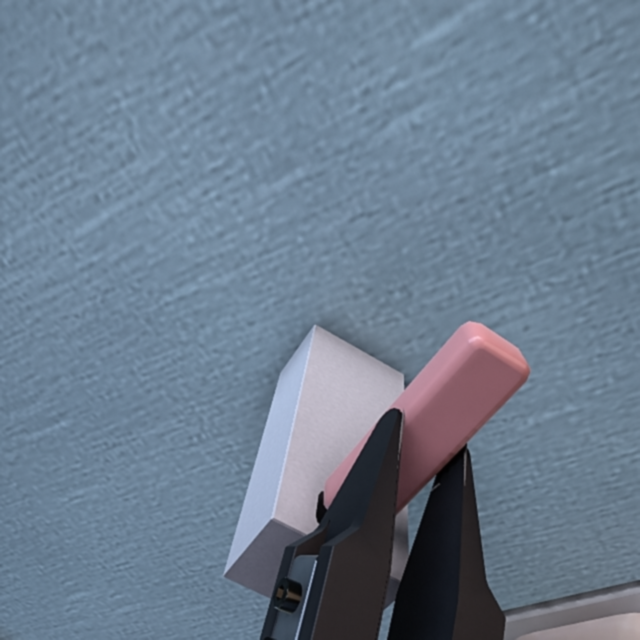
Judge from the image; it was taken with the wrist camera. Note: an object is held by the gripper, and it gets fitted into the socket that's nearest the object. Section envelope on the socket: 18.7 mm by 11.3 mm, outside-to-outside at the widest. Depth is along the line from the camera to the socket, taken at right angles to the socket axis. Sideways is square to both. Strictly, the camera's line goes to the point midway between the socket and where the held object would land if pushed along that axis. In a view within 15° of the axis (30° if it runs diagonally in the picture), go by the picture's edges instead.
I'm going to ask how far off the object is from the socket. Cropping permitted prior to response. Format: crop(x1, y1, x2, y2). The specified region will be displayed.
crop(210, 310, 520, 620)
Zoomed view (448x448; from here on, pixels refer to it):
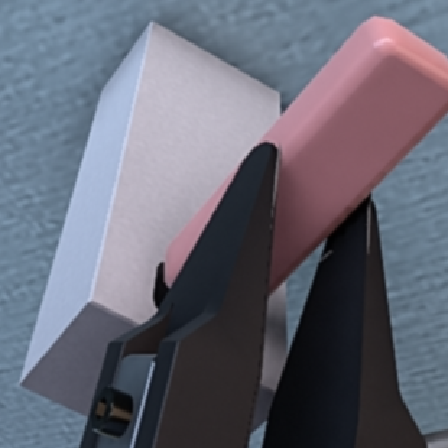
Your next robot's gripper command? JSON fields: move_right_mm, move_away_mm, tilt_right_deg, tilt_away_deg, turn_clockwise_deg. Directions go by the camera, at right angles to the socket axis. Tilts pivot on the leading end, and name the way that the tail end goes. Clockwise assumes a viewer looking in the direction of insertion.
{"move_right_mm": 1.9, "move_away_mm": 0.2, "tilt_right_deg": 1, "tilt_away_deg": -7, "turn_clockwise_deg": 2}
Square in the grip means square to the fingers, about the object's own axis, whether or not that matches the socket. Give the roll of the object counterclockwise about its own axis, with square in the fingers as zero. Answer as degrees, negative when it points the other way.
-5
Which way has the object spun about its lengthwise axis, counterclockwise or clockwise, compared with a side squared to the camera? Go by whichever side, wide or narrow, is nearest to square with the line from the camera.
counterclockwise
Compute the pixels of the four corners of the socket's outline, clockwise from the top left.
[158, 257], [247, 302], [246, 356], [151, 308]
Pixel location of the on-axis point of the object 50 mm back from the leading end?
[390, 82]
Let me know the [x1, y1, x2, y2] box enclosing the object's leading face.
[159, 253, 236, 332]
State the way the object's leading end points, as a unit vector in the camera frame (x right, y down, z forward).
[-0.56, 0.74, 0.36]
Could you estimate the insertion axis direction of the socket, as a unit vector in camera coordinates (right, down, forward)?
[-0.51, 0.72, 0.48]
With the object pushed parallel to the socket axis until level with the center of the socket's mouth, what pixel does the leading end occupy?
[192, 297]
